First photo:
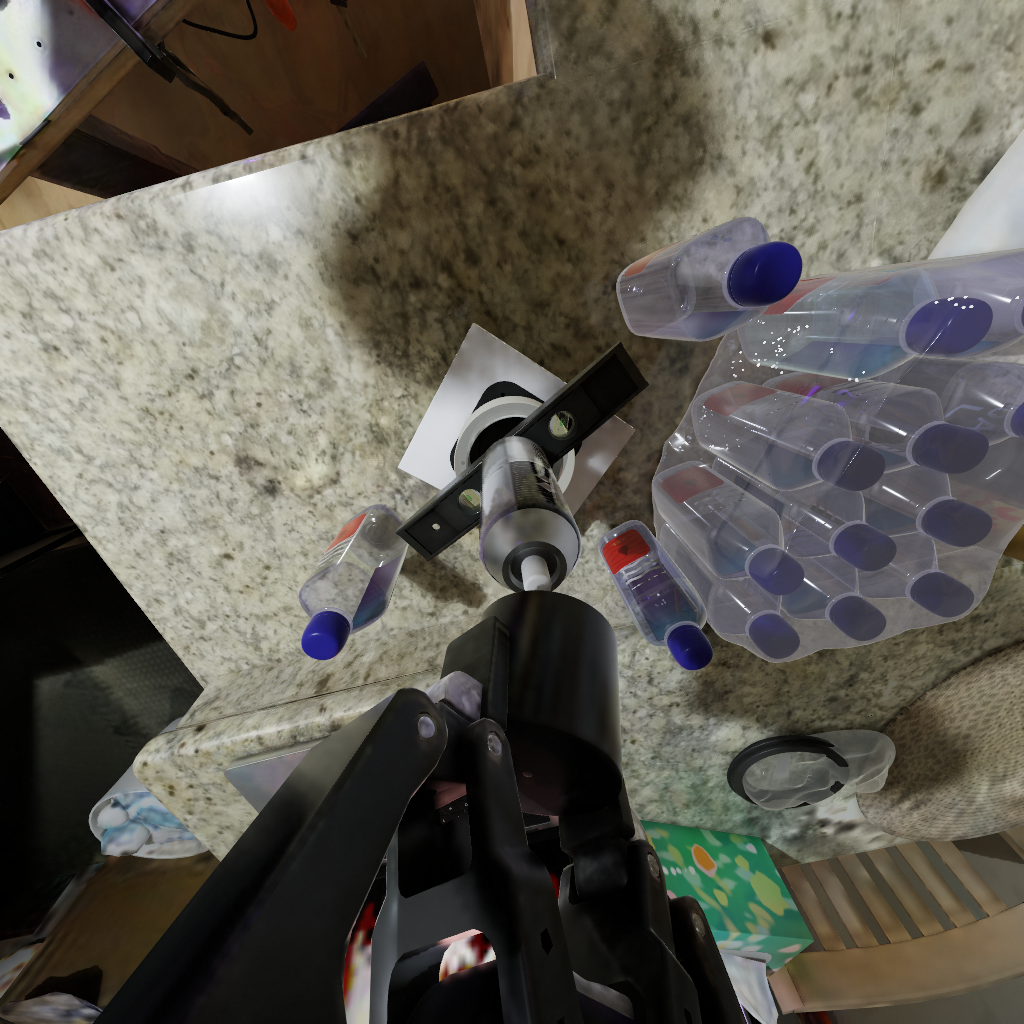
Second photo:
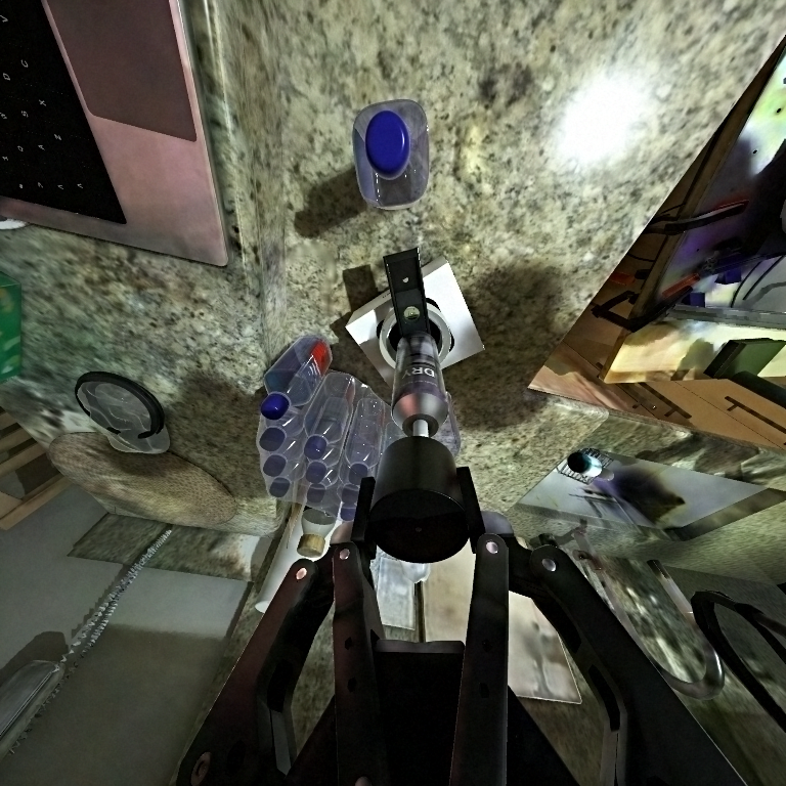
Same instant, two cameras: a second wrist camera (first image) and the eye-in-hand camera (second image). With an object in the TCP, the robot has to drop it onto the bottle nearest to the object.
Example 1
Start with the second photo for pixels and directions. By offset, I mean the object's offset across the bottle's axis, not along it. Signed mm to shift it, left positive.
-4 mm
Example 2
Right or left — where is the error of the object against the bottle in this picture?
Left
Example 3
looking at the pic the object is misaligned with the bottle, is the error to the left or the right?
to the left
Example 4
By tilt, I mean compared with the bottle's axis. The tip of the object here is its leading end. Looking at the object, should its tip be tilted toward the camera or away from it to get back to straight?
toward
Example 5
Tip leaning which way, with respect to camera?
Away from the camera.
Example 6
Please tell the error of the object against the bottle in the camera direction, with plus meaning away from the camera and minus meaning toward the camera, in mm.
-3 mm
